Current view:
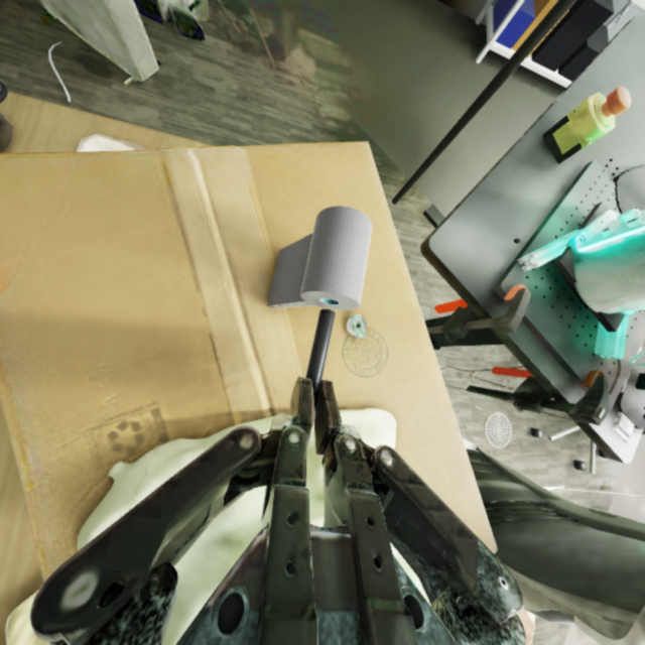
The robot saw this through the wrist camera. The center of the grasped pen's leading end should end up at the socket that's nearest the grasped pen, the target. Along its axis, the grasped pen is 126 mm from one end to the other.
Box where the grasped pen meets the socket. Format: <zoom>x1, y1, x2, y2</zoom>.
<zoom>270, 290, 380, 400</zoom>
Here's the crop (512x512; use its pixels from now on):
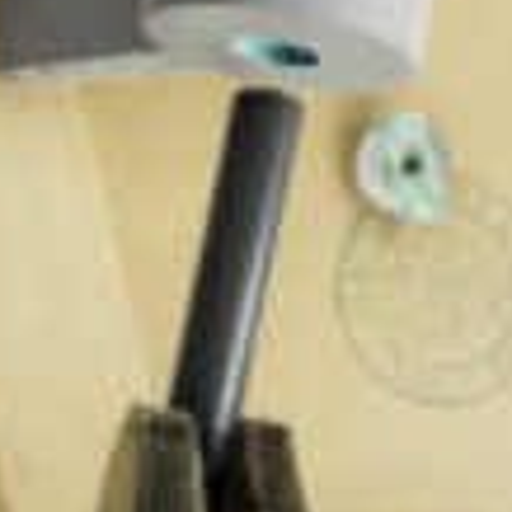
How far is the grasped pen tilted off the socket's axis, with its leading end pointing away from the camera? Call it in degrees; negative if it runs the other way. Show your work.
If it were straight, the grasped pen would be seen about 77° from end-on
It's seen about 81° from end-on
Its back end leans 81 - 77 = 4° farther from the camera, so its leading end points closer to the camera
So: -4
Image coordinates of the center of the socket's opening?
(278, 53)
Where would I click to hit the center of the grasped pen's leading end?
(271, 92)
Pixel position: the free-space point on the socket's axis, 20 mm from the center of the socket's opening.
(253, 191)
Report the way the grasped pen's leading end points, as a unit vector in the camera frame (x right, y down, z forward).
[0.20, -0.97, 0.10]
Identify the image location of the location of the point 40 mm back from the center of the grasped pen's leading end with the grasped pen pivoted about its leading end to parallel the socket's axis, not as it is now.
(220, 373)
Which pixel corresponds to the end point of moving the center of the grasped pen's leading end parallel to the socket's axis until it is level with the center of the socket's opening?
(277, 56)
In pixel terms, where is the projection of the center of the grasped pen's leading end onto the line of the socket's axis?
(271, 89)
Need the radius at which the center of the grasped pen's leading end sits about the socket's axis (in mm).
1.6 mm
